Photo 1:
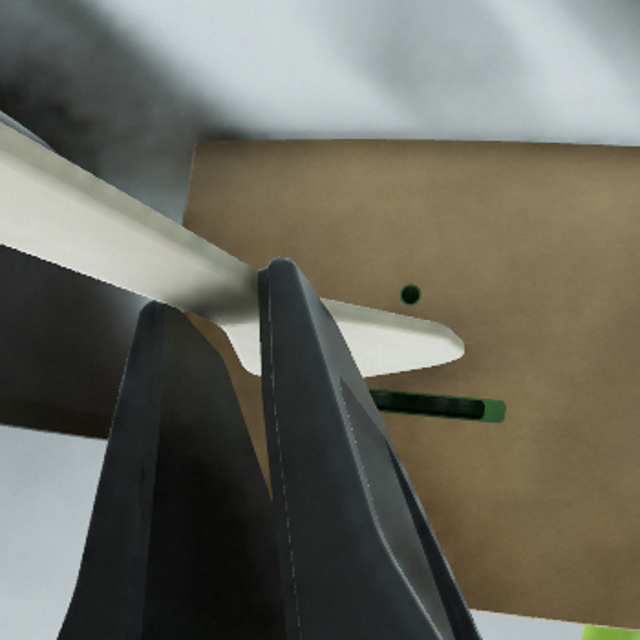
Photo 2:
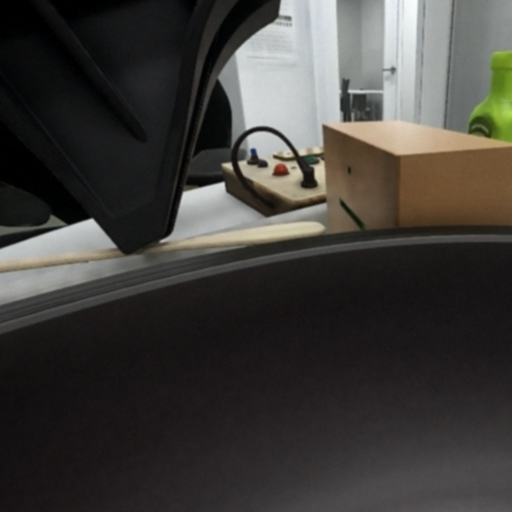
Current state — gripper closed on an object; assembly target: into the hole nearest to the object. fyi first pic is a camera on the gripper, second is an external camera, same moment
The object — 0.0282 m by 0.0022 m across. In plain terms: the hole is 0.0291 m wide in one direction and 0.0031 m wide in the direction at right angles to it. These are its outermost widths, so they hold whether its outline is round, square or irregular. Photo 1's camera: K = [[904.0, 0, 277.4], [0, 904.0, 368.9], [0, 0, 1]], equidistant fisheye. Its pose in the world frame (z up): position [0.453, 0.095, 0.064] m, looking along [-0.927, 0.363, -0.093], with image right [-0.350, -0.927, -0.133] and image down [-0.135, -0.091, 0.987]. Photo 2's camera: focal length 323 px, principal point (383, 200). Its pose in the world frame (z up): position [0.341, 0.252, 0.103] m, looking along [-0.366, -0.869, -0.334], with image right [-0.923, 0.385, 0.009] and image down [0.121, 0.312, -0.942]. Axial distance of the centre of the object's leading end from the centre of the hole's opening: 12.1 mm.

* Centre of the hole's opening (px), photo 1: (399, 402)
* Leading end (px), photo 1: (383, 367)
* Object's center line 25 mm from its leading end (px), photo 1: (338, 346)
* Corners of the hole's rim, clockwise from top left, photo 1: (318, 386), (485, 401), (483, 419), (316, 403)
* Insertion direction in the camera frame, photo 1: [0.35, 0.13, 0.93]
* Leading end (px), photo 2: (322, 227)
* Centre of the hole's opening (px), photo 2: (350, 213)
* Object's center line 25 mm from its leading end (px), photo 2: (257, 235)
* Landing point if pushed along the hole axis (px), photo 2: (351, 222)
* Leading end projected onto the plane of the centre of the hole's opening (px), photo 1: (400, 377)

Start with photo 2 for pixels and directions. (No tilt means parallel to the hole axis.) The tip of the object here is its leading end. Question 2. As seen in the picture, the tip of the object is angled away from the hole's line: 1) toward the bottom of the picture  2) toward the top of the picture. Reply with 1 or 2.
1

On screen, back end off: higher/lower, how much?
Higher, 2°

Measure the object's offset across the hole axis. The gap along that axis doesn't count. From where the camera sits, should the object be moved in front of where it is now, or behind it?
in front

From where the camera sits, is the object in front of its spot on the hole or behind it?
behind

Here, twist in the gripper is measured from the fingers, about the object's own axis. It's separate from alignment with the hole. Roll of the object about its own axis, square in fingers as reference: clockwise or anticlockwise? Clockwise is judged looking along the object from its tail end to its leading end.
Clockwise

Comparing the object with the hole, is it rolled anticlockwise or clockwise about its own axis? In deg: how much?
13 degrees anticlockwise
